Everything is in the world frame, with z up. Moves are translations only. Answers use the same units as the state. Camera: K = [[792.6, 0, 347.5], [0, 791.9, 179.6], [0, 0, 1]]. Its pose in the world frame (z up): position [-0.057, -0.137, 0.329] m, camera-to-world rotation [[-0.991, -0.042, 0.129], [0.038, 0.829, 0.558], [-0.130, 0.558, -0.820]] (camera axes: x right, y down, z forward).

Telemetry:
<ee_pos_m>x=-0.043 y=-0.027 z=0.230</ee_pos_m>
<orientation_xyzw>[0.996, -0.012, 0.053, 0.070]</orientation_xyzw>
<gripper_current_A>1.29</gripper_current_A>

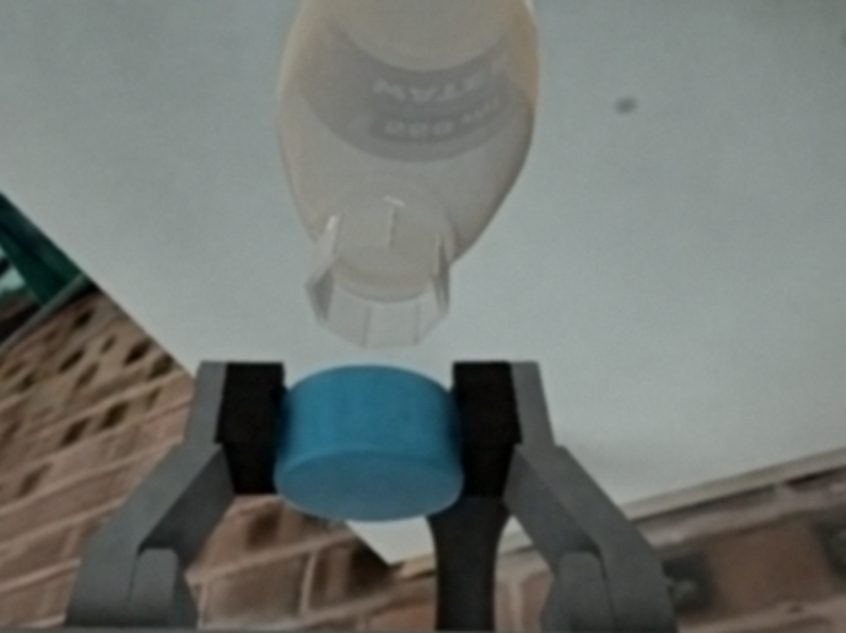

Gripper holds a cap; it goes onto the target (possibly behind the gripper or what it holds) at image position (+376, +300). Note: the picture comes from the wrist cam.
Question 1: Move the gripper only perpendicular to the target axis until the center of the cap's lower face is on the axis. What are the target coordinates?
x=-0.044 y=-0.043 z=0.230
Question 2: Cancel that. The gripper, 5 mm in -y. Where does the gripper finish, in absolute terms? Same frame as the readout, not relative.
x=-0.043 y=-0.032 z=0.230
